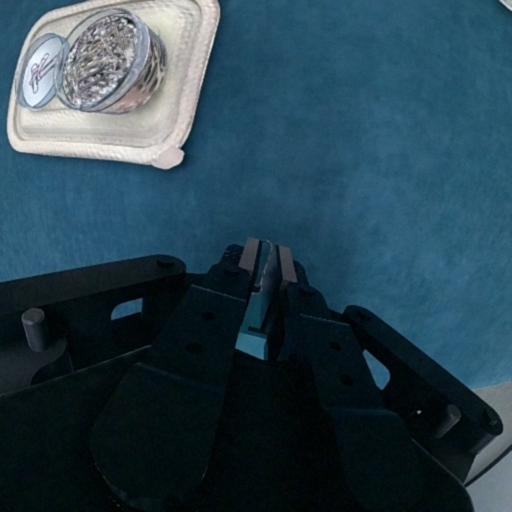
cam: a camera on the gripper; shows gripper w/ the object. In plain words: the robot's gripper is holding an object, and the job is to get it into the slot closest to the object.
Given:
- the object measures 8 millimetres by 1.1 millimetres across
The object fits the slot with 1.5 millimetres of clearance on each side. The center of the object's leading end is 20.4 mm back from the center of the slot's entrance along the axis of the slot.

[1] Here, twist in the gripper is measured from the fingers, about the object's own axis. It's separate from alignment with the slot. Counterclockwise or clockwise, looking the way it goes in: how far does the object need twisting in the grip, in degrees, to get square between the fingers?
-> counterclockwise, 12 degrees
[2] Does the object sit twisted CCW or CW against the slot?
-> It sits twisted 11° CW.
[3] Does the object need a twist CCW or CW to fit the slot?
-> It needs an 11° twist CCW.
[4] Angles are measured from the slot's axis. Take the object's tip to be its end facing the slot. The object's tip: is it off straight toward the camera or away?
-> Toward, by 4°.
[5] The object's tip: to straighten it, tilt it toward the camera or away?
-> Away, by 4°.
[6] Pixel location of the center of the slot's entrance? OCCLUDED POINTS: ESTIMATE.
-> (257, 330)
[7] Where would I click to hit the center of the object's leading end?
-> (252, 294)
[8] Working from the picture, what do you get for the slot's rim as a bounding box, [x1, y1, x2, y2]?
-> [247, 326, 267, 334]
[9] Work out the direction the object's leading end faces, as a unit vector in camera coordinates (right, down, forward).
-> [-0.26, 0.92, 0.30]
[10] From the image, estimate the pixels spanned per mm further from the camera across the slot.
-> 1.1
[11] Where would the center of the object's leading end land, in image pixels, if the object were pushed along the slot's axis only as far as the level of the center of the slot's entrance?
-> (242, 326)
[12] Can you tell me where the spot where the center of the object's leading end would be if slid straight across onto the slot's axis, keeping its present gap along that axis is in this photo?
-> (268, 299)
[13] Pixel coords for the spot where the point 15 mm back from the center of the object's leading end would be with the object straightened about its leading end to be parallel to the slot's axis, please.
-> (260, 267)
